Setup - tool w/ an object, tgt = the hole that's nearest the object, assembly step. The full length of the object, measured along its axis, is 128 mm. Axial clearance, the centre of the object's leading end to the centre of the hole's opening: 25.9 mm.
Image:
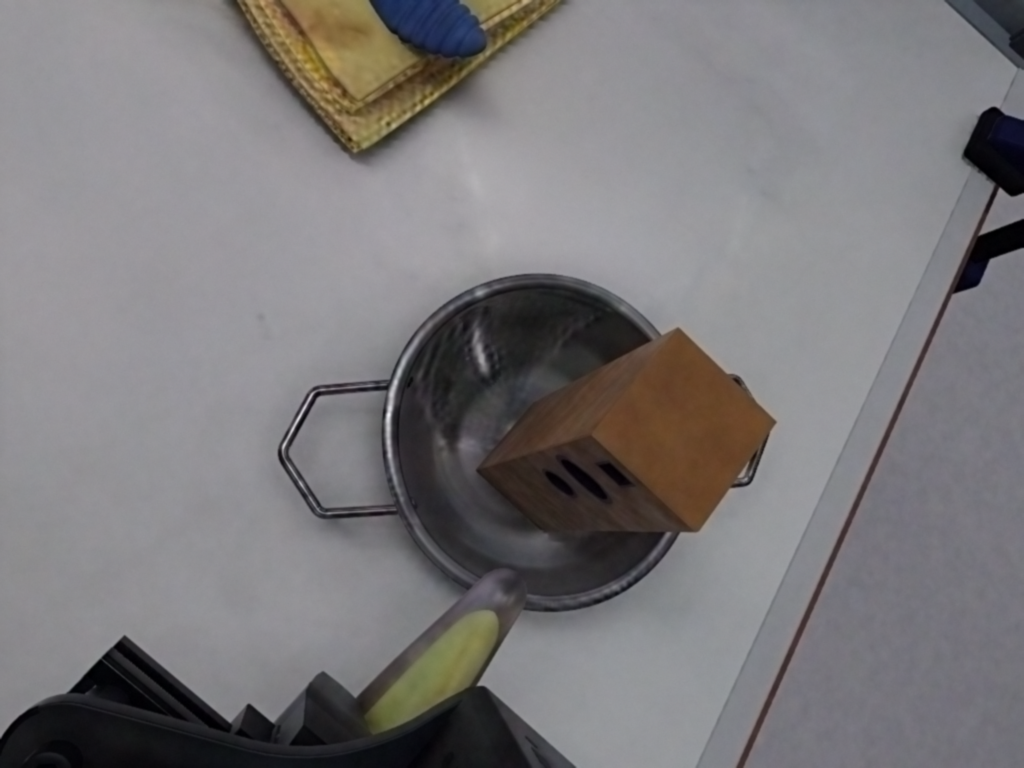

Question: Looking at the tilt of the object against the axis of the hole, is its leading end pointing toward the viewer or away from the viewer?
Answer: toward
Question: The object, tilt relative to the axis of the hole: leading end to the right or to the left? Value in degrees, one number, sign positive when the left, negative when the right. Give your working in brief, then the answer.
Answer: Leading end at (519,573)
30 mm back along its center line: (420,687)
If it were straight, that would be at (425,693)
The difference has a component of 6.8 px to the left
At about 5.07 px/mm, that's 6.8 / 5.07 = 1.3 mm
Its back end leans asin(1.3 / 30) = 2° that way, so its leading end points to the right
Answer: -2
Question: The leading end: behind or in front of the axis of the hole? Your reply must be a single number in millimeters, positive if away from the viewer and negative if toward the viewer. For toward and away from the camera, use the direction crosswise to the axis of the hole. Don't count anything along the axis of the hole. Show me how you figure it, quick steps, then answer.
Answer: Leading end at (519,573), hole at (584,479)
Gap along the axis ≈ 25.9 mm
Pushed straight in, it lands at (592,481)
Its miss has a component of 3.8 px toward the viewer
Scale that way ≈ 1.26 px/mm
Offset = 3.8 / 1.26 = 3.0 mm
Answer: -3.0
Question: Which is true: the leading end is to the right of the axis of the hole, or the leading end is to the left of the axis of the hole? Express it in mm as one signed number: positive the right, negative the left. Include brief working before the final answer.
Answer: Leading end at (519,573), hole at (584,479)
Gap along the axis ≈ 25.9 mm
Pushed straight in, it lands at (592,481)
Its miss has a component of 7.6 px to the right
Scale that way ≈ 4.52 px/mm
Offset = 7.6 / 4.52 = 1.7 mm
Answer: 1.7
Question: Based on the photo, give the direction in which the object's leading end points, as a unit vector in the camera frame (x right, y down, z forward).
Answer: [0.67, -0.70, 0.24]
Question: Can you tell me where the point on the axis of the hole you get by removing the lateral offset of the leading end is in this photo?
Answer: (512,570)
